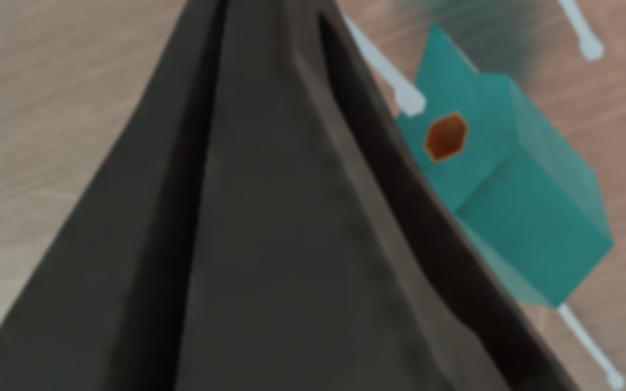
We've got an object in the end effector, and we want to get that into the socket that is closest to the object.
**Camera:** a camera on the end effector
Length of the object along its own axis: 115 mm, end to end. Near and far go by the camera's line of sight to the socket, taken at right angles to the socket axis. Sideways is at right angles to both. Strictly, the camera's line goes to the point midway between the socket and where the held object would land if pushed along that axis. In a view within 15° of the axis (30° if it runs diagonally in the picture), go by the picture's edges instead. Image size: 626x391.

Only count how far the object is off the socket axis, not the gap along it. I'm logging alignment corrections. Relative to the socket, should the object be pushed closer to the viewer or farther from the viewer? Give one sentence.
It should be pushed farther from the viewer.
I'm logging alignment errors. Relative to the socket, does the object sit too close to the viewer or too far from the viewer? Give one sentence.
It sits too close to the viewer.
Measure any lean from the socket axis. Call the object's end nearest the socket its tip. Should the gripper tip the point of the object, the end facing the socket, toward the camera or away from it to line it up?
Toward the camera
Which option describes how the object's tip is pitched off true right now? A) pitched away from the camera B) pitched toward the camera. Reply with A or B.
A
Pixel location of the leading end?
(416,106)
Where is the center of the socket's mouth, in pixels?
(445,136)
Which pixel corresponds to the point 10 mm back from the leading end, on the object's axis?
(393,83)
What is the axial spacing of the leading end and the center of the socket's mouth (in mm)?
13.2
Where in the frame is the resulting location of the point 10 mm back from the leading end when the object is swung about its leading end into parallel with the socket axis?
(385,75)
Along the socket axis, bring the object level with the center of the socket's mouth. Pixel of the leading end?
(455,145)
